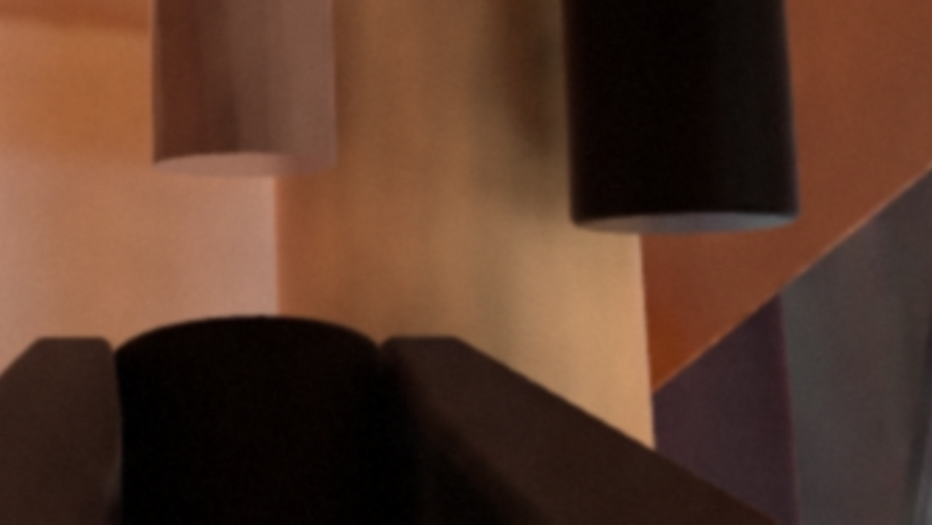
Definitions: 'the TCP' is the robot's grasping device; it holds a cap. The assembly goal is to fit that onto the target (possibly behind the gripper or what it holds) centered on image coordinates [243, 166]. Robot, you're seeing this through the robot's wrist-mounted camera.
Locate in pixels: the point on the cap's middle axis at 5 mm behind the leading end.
[249, 445]

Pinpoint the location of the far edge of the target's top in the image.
[243, 177]

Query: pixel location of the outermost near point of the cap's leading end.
[242, 311]

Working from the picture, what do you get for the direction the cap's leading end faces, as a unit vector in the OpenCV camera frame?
[-0.01, -0.88, 0.47]

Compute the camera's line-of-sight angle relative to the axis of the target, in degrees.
82°

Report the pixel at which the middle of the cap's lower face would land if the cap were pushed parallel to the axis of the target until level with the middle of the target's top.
[240, 143]

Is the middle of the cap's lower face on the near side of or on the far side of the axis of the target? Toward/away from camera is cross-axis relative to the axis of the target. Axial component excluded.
Near side

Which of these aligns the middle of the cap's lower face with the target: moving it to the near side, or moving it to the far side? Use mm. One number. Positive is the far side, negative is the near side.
9

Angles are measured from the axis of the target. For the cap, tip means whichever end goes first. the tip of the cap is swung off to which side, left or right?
left

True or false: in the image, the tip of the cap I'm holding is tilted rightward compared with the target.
False

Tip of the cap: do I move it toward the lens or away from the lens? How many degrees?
Toward the lens, 14°

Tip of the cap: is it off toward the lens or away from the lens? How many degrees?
Away from the lens, 14°

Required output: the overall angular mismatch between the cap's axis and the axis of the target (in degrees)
14°
